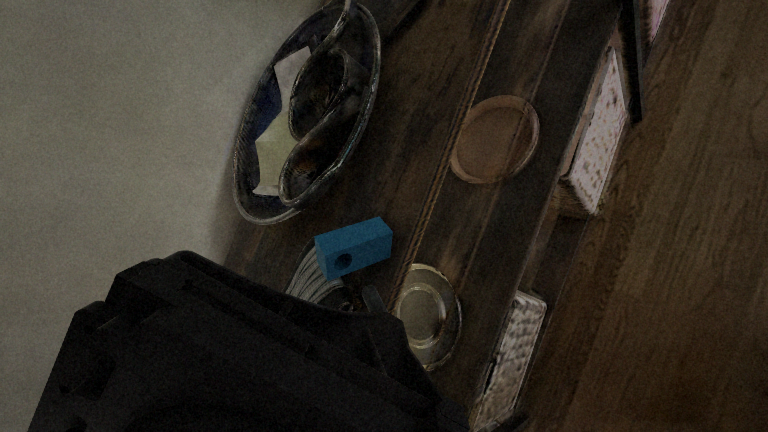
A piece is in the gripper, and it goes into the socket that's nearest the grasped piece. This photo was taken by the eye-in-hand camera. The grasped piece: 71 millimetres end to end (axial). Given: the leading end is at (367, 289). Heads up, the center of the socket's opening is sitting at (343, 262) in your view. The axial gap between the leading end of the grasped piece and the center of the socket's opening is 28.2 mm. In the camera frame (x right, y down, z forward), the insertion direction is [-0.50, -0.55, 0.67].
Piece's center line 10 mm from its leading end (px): (373, 300)
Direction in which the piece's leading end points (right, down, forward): [-0.39, -0.50, 0.78]
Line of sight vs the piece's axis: 50°
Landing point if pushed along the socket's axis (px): (350, 262)
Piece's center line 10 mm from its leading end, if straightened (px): (374, 300)
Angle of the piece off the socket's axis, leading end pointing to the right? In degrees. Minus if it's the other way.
+5
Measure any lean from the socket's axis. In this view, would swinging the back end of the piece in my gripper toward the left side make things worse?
Yes
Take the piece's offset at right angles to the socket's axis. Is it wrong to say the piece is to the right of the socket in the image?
No
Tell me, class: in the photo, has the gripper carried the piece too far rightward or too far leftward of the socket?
It has carried it too far rightward.
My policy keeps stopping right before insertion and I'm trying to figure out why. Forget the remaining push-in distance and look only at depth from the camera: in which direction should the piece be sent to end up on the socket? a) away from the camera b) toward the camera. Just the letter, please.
b
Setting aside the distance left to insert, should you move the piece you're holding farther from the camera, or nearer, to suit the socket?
Nearer
